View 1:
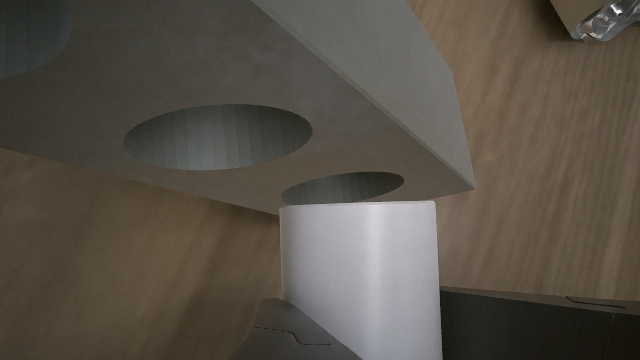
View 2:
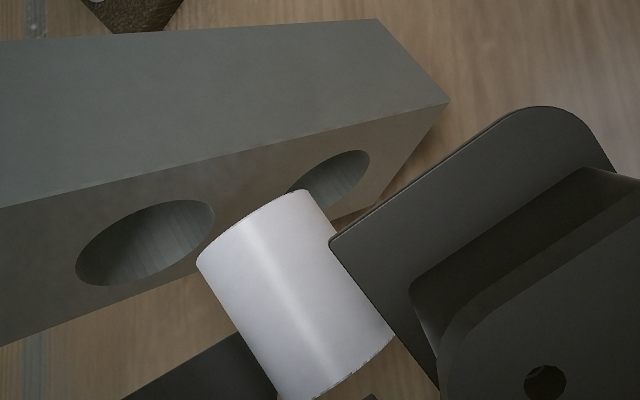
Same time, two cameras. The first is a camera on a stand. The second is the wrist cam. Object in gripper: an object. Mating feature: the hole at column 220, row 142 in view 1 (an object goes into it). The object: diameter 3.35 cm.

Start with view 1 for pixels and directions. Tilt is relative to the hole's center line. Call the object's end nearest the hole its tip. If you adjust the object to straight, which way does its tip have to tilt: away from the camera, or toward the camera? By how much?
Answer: Away from the camera, 12 degrees
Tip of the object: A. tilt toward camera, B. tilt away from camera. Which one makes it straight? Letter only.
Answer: B
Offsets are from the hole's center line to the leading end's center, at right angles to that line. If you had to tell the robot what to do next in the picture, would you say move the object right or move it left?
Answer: I'd say move it left.
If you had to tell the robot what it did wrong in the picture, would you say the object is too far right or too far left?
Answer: I'd say it's too far right.
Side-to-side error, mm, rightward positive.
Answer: 27.2 mm
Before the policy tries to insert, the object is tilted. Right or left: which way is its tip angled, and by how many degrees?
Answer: Right, 5 degrees
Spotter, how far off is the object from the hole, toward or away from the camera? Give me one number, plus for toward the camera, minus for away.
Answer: -7.0 mm
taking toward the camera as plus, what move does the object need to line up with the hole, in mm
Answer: +7.0 mm
